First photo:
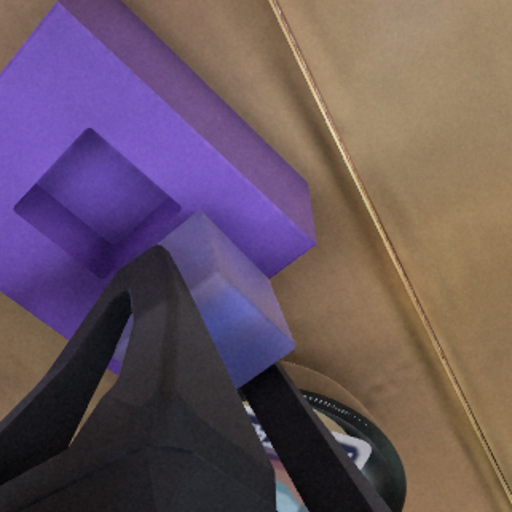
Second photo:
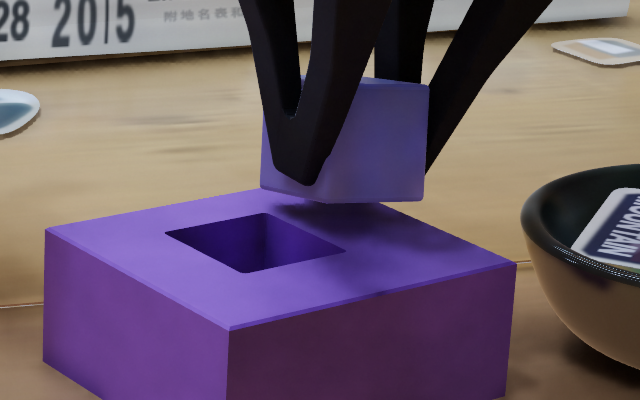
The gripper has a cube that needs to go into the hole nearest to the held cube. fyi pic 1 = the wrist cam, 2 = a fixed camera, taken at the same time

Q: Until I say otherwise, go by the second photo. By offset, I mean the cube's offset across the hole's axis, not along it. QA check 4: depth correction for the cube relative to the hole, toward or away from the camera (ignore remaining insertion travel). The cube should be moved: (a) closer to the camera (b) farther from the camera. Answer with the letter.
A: a

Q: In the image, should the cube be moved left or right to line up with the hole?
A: Left

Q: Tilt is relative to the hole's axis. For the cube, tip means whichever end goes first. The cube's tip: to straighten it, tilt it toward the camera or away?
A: Away, by 12.0°.

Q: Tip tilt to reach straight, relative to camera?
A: 12.0° away from the camera.

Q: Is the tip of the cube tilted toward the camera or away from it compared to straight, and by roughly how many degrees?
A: Toward the camera, 12.0°
